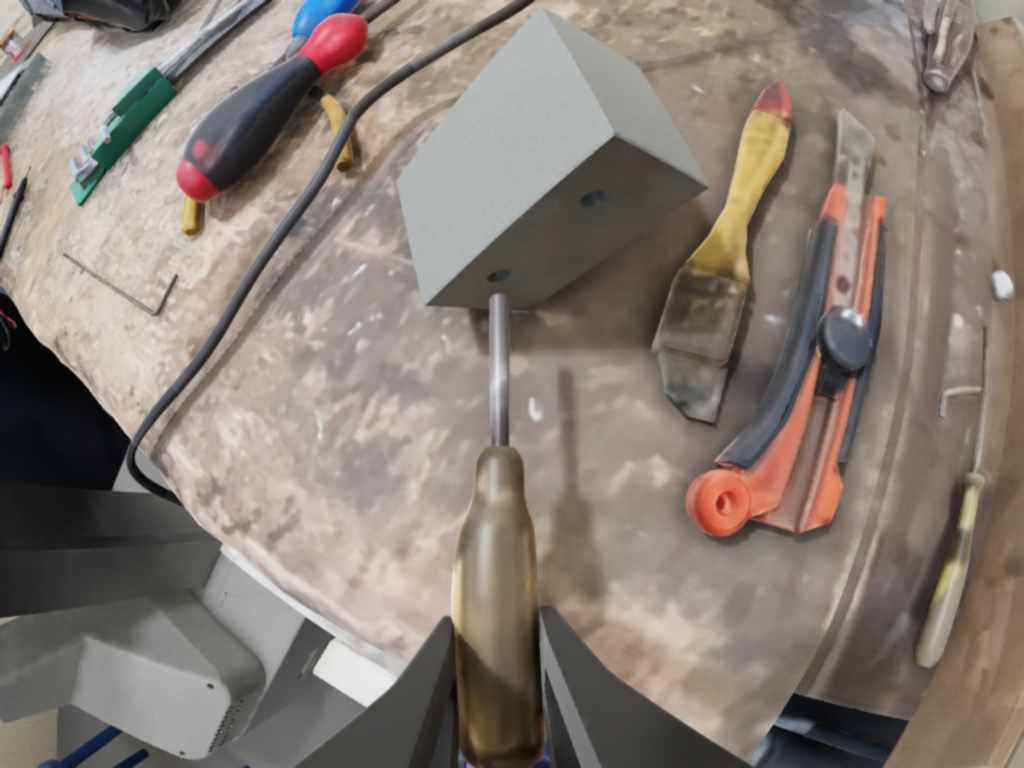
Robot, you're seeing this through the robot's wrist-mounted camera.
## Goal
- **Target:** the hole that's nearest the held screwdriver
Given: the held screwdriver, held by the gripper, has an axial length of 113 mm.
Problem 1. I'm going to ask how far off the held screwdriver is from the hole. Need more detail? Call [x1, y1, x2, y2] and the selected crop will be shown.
[410, 180, 650, 420]
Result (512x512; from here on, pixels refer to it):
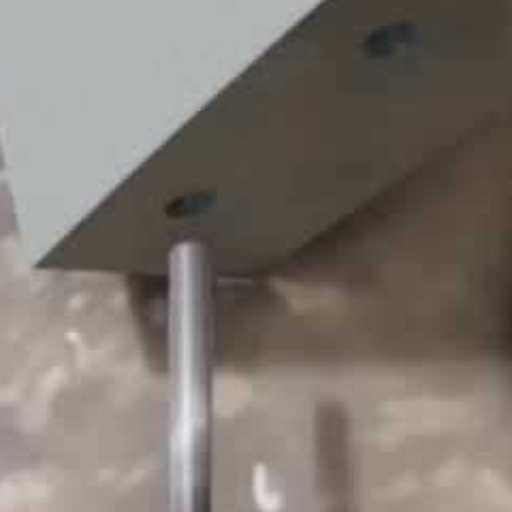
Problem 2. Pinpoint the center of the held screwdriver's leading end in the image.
(189, 246)
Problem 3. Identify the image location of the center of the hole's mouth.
(189, 204)
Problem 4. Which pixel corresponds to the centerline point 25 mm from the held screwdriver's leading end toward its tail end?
(193, 456)
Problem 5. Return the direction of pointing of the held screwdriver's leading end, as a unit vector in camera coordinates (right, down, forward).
[-0.03, -0.97, 0.26]
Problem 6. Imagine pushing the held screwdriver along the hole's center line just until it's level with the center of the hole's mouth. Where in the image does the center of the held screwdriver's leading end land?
(172, 189)
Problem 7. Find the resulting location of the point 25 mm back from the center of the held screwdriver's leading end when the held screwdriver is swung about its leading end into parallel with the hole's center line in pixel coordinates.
(248, 449)
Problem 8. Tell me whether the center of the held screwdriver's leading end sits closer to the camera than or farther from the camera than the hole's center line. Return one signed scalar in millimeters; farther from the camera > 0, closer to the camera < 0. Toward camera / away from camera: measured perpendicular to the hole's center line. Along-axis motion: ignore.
-5.2
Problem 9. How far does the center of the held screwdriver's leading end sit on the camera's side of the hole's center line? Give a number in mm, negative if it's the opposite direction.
5.2
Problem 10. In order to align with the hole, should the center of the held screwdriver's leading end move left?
No
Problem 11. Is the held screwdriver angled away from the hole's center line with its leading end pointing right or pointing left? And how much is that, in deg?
Right, 14°
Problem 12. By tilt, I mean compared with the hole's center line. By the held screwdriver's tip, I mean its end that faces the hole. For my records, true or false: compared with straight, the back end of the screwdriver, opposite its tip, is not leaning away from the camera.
True
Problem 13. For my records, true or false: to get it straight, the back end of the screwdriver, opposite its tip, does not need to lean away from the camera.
False
